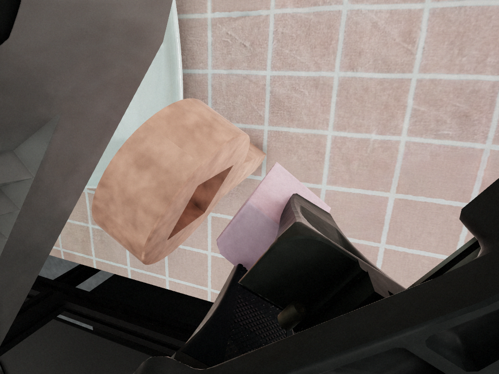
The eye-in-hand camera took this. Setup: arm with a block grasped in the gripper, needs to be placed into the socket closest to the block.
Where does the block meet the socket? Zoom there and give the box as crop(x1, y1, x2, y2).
crop(70, 50, 300, 280)
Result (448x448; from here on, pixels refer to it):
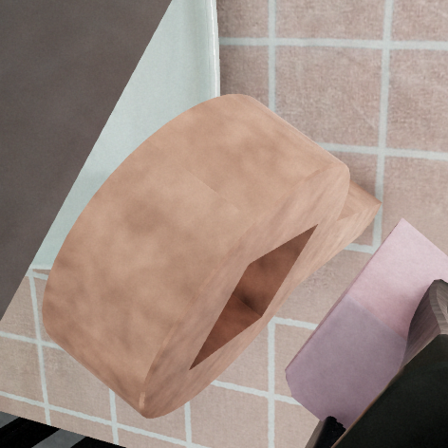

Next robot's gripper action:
Swing the block's rear end 7° nearer to the camera, pivoting on its leading end. Twist it 10° clockwise, as seen from its rear end. Shift the block 11.7 mm toward the bottom of the picture and 16.6 mm further from the camera. Then slide it straight in.

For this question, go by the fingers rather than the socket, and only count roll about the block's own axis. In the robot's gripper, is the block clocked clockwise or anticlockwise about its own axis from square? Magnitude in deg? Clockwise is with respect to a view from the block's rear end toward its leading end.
11° anticlockwise

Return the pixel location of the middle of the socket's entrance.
(256, 293)

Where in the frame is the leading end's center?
(339, 298)

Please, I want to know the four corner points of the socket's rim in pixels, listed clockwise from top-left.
(251, 259), (318, 223), (260, 319), (187, 371)

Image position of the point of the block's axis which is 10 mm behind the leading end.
(373, 324)

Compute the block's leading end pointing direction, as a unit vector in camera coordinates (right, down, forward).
[-0.79, -0.61, 0.01]

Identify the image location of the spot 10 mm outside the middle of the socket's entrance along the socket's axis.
(286, 316)

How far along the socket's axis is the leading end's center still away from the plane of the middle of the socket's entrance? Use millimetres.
20.2 mm

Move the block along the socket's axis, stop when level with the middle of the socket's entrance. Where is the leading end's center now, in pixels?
(273, 247)

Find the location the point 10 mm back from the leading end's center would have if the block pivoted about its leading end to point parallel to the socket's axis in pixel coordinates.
(373, 324)
